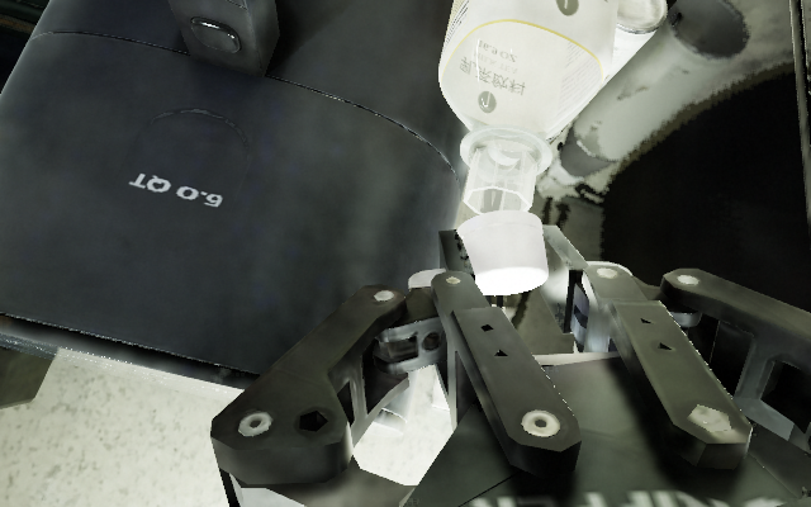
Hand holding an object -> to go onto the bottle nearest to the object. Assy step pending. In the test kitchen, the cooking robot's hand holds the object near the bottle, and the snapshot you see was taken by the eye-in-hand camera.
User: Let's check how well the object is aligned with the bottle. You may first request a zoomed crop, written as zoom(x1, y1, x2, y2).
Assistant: zoom(420, 160, 560, 300)
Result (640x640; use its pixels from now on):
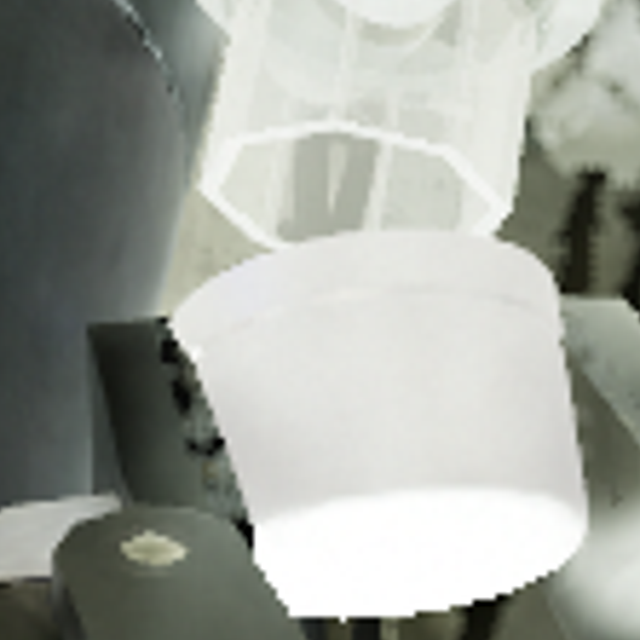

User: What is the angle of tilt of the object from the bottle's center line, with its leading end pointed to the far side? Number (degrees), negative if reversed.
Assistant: 1

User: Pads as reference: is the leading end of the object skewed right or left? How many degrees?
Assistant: 0 degrees

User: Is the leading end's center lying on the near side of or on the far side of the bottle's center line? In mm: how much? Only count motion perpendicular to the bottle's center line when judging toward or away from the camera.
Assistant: 2.1 mm to the far side

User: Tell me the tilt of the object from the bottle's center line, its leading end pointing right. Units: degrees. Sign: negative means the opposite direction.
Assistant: -15

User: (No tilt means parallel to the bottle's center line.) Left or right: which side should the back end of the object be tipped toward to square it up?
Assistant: Left
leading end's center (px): (358, 317)
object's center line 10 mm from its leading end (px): (374, 438)
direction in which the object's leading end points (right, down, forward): [-0.04, -0.92, 0.39]
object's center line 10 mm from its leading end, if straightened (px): (338, 437)
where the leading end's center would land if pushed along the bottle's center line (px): (375, 216)
